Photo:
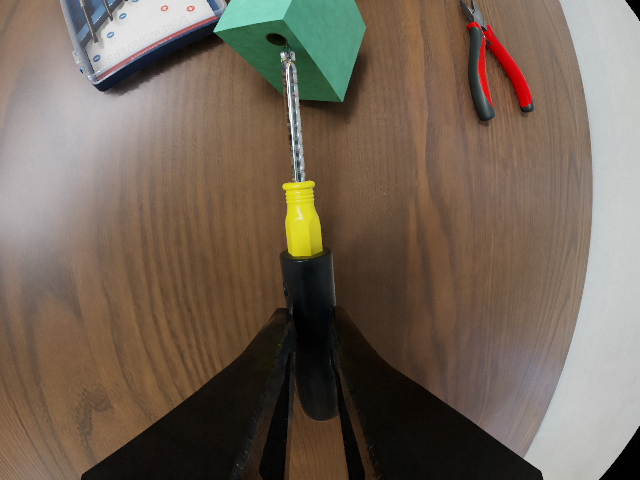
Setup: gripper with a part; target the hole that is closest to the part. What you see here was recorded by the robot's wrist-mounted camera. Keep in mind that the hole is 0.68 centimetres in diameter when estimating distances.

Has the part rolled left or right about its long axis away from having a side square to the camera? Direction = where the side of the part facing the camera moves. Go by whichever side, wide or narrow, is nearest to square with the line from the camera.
Left
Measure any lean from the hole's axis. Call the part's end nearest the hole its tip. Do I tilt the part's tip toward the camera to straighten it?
No.
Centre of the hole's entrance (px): [276, 39]
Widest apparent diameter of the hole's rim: 20 px
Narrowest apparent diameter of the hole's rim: 10 px
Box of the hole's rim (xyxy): [266, 33, 286, 45]
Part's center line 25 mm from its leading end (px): [292, 113]
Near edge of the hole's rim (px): [278, 34]
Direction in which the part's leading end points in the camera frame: [-0.09, -0.97, -0.24]
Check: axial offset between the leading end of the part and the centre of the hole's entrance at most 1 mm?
Yes
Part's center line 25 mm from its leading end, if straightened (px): [261, 107]
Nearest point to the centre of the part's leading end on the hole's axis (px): [276, 40]
